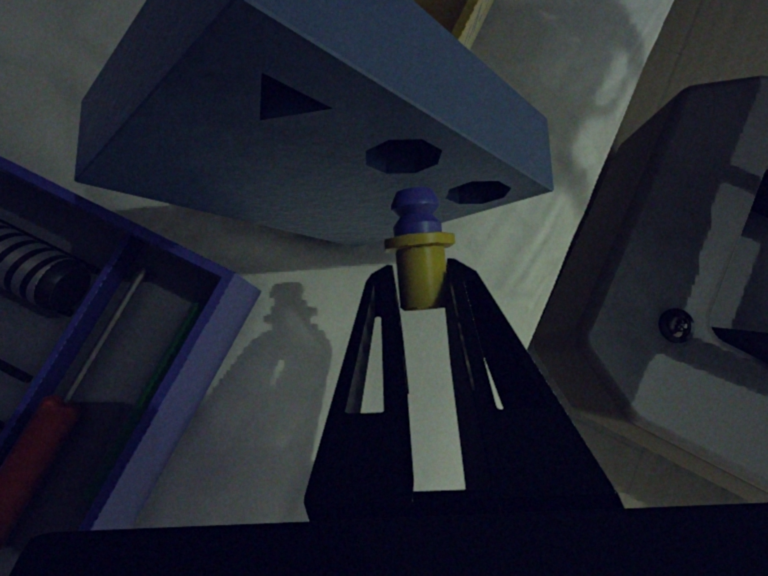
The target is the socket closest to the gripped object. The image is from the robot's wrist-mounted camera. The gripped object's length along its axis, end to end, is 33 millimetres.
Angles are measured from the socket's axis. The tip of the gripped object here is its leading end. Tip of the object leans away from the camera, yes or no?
No
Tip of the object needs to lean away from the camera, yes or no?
Yes
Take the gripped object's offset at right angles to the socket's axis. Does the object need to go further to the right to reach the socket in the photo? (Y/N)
N
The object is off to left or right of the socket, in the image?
Right
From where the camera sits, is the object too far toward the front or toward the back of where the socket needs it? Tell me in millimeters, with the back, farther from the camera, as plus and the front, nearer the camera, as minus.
+6.4 mm
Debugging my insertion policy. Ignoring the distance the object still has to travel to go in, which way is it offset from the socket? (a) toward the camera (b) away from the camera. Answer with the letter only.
b
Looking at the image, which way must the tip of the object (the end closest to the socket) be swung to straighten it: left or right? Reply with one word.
right
